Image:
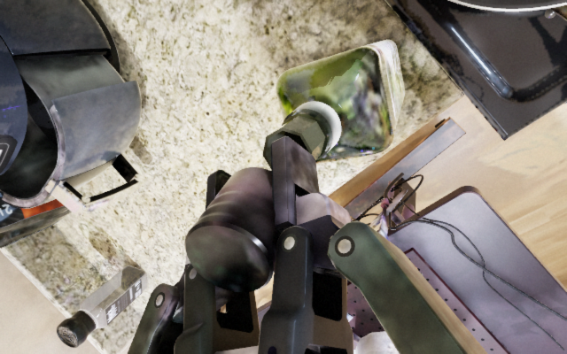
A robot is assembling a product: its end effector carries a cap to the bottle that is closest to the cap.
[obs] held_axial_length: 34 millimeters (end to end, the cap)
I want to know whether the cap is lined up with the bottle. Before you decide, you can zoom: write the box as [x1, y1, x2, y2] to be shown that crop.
[160, 120, 360, 320]
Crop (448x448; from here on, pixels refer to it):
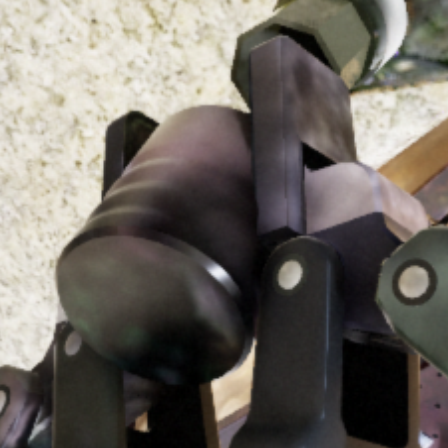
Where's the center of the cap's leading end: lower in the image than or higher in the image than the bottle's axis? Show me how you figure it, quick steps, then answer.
Leading end at [226, 179], bottle at [283, 74]
Gap along the axis ≈ 33.8 mm
Pushed straight on, it lands at [289, 112]
Its miss has a component of 37.9 px down in the image
Scale that way ≈ 4.32 px/mm
Offset = 37.9 / 4.32 = 8.8 mm
=> lower
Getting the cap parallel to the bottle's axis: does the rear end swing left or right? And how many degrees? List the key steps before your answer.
Leading end at [226, 179]
30 mm back along its center line: [161, 294]
If it were straight, that would be at [143, 267]
The difference has a component of 15.4 px right
At about 6.19 px/mm, that's 15.4 / 6.19 = 2.5 mm
Its rear end leans asin(2.5 / 30) = 5° that way, so its leading end points left
=> left, 5°
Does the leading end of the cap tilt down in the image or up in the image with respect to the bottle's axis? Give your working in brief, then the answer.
Leading end at [226, 179]
30 mm back along its center line: [161, 294]
If it were straight, that would be at [143, 267]
The difference has a component of 25.0 px down in the image
At about 5.7 px/mm, that's 25.0 / 5.7 = 4.4 mm
Its rear end leans asin(4.4 / 30) = 8° that way, so its leading end points up in the image
=> up
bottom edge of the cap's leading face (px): [232, 245]
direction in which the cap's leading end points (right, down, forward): [0.27, -0.51, 0.82]
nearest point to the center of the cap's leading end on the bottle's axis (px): [218, 133]
